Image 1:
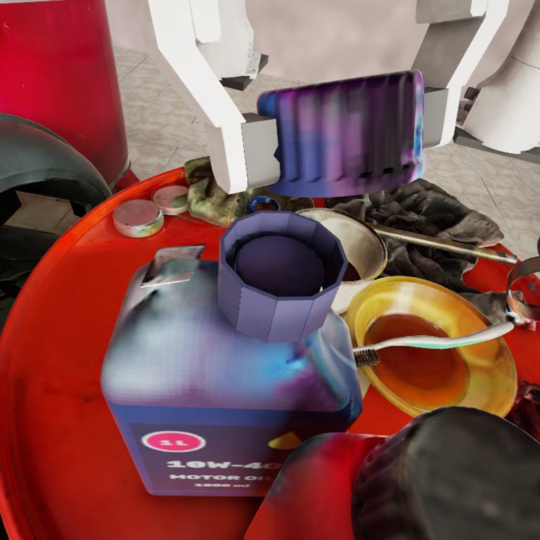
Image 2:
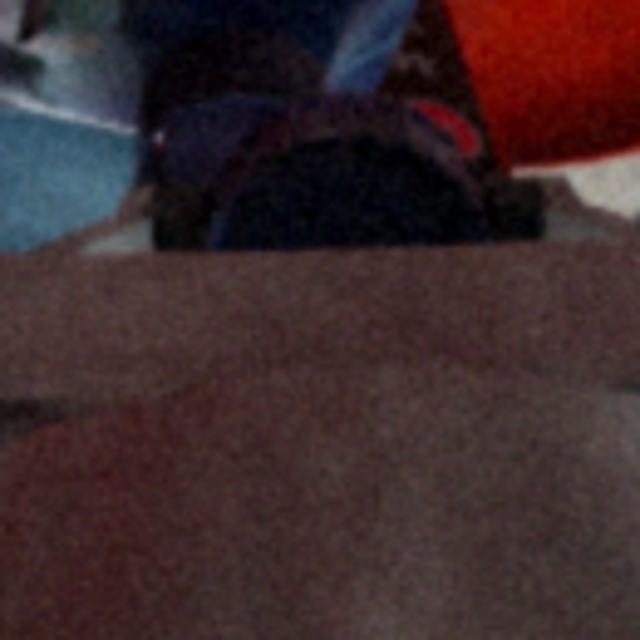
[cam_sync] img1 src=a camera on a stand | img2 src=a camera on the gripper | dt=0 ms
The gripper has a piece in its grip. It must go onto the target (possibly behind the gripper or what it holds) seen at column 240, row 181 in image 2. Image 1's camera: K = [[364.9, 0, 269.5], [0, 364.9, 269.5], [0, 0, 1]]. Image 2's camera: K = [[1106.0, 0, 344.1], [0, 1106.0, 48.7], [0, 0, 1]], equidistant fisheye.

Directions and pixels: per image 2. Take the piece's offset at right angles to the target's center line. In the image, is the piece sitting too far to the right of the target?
Yes
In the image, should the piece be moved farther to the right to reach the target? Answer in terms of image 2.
No
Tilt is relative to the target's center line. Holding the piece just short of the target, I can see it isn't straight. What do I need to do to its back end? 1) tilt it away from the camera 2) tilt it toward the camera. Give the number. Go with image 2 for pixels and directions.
1
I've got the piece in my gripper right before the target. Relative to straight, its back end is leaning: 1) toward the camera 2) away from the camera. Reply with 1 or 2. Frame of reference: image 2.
1
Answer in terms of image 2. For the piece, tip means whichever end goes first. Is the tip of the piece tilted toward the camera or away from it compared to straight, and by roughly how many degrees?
Away from the camera, 25°
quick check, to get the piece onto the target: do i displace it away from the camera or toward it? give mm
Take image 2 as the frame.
away from the camera, 5.8 mm
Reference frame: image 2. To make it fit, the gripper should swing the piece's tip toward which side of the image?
Left
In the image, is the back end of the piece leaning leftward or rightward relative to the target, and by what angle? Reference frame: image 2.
Leftward, 4°
